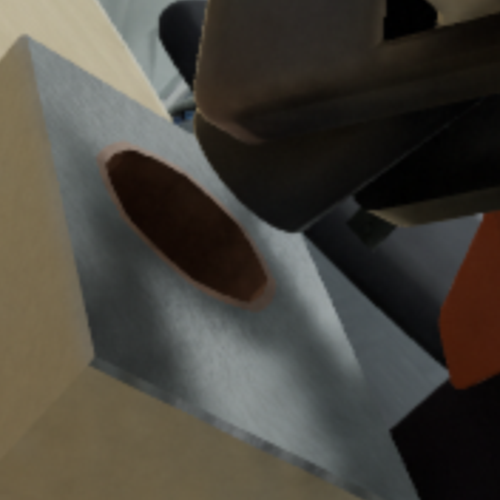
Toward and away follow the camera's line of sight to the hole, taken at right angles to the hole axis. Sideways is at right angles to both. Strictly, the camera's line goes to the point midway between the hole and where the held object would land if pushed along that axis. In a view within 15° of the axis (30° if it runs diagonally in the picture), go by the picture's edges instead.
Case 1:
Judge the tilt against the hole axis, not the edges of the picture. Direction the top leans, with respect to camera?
Toward the camera.
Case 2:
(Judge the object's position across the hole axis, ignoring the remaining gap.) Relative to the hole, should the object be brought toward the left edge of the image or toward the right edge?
It should be brought toward the left edge.
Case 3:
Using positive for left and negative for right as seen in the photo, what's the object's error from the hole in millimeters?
-0.9 mm
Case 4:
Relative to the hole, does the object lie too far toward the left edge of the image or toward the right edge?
It lies too far toward the right edge.
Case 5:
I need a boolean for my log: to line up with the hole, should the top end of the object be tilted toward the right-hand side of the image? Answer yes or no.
no
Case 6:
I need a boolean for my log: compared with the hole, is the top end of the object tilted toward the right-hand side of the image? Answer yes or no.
yes
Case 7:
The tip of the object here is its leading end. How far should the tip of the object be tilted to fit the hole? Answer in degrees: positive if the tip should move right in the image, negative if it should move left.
+6°
